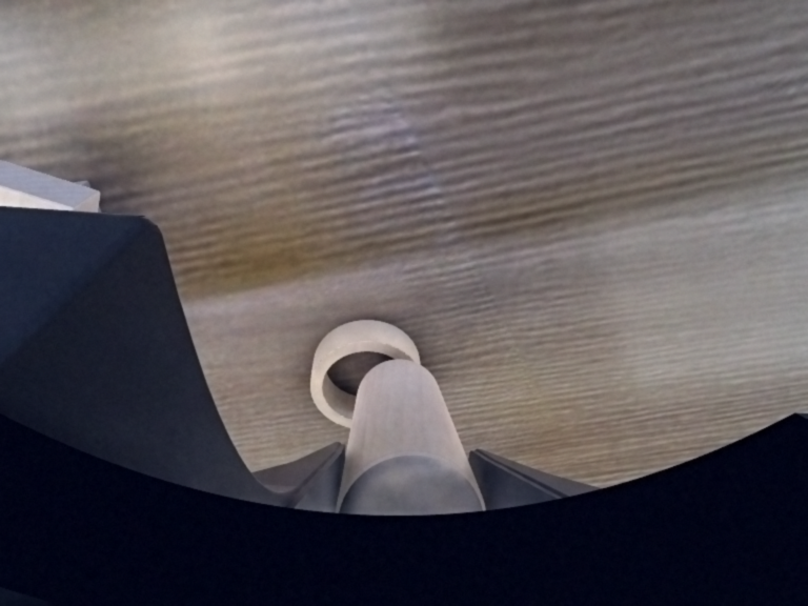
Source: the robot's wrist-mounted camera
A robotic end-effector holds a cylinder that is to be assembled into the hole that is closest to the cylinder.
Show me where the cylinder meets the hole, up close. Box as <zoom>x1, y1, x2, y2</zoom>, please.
<zoom>200, 196, 610, 606</zoom>
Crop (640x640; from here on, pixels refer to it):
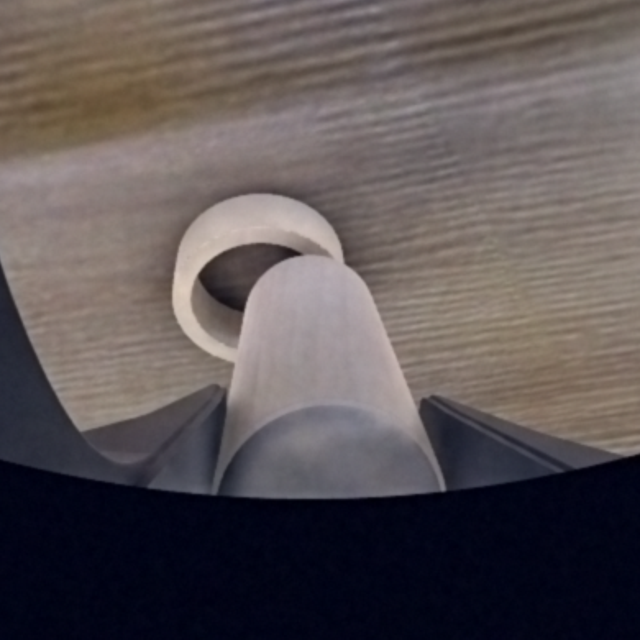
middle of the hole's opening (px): (260, 299)
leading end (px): (310, 319)
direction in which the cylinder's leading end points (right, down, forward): [-0.03, -0.10, 0.99]
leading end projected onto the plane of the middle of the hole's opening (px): (308, 296)

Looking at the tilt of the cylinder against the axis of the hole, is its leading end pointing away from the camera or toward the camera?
away

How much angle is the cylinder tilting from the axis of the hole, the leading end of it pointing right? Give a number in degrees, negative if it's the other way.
1
